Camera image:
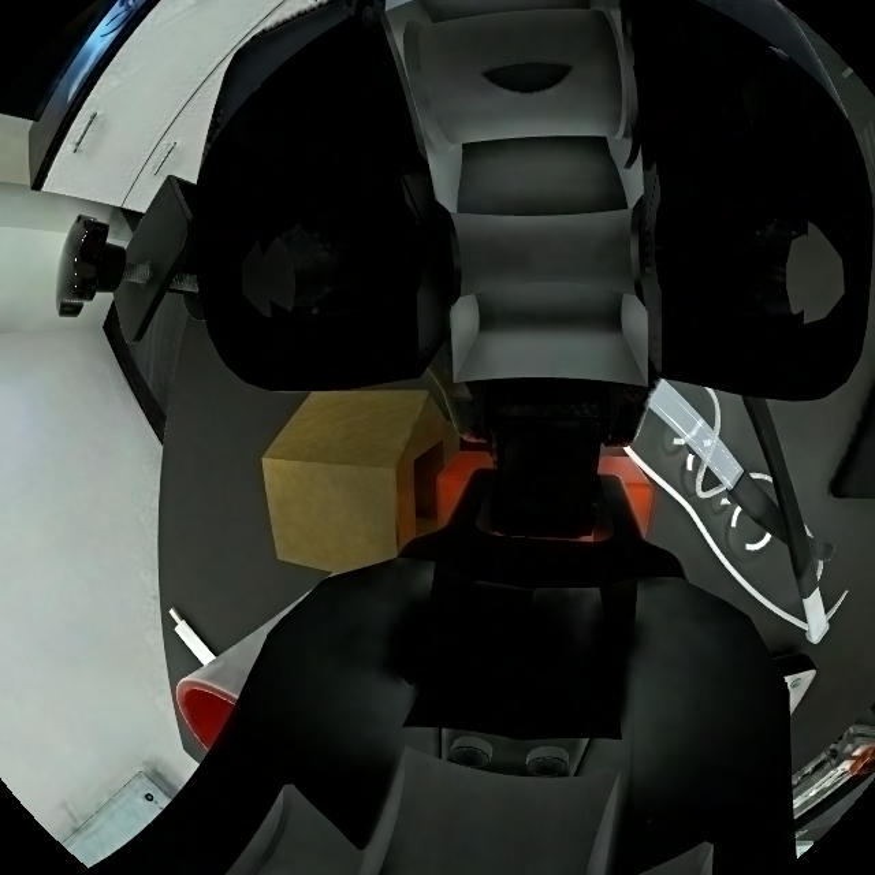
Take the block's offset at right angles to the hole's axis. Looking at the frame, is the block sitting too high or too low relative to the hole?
Too low

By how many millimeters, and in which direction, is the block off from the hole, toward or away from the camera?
4.4 mm away from the camera
